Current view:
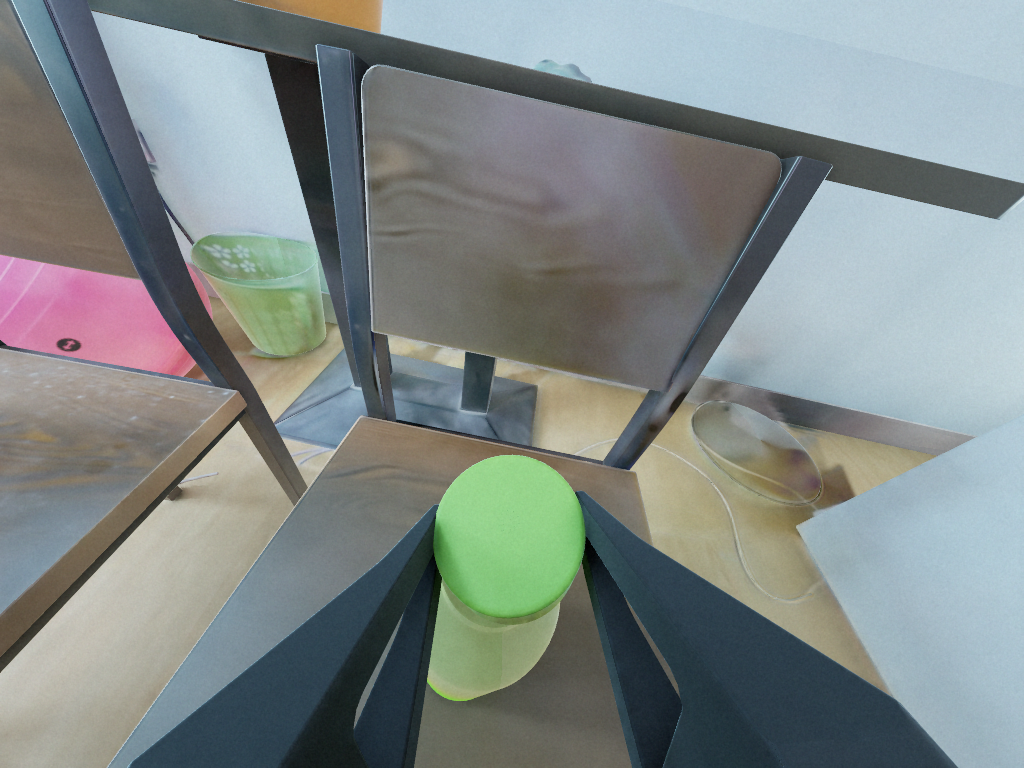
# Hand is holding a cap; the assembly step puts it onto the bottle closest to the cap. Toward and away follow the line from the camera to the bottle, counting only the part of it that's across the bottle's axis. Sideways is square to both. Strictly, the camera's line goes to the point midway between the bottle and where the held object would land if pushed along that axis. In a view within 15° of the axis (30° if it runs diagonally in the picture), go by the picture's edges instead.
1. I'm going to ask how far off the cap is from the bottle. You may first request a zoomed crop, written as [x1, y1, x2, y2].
[340, 400, 610, 670]
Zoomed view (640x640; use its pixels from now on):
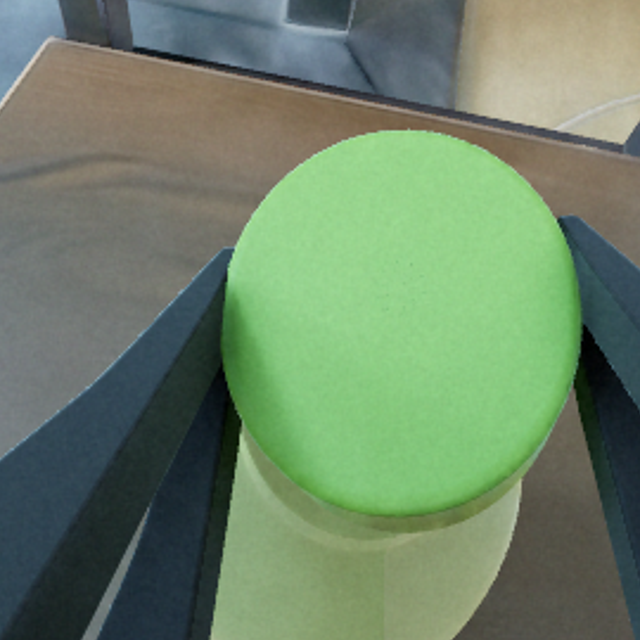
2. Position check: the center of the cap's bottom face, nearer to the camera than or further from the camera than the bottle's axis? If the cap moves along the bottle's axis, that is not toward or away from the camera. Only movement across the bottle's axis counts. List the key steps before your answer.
Lower end at [406, 335], bottle at [372, 371]
Gap along the axis ≈ 6.2 mm
Pushed straight on, it lands at [400, 349]
Its miss has a component of 33.4 px further from the camera
Scale that way ≈ 6.67 px/mm
Offset = 33.4 / 6.67 = 5.0 mm
So: further
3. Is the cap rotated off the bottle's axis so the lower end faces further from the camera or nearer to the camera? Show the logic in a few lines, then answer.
Lower end at [406, 335]
20 mm back along its center line: [399, 292]
If it were straight, that would be at [431, 282]
The difference has a component of 21.8 px nearer to the camera
At about 7.26 px/mm, that's 21.8 / 7.26 = 3.0 mm
Its top leans asin(3.0 / 20) = 9° that way, so its lower end points further from the camera
So: further
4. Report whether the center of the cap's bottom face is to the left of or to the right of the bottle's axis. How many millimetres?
right, 2.7 mm
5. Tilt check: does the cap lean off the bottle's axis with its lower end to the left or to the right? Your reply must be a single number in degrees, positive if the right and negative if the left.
+10
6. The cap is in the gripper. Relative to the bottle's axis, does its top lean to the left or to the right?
left
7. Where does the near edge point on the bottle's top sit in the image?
[305, 522]
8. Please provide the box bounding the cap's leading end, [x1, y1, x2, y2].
[251, 189, 564, 532]
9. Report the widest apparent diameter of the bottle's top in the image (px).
298 px
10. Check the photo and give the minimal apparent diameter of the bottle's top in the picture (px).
263 px
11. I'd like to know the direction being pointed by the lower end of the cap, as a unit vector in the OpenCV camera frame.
[0.05, 0.68, 0.73]
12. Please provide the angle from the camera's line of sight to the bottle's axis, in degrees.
18°
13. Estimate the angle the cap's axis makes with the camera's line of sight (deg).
15°
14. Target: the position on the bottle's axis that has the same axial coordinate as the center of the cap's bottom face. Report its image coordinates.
[377, 358]
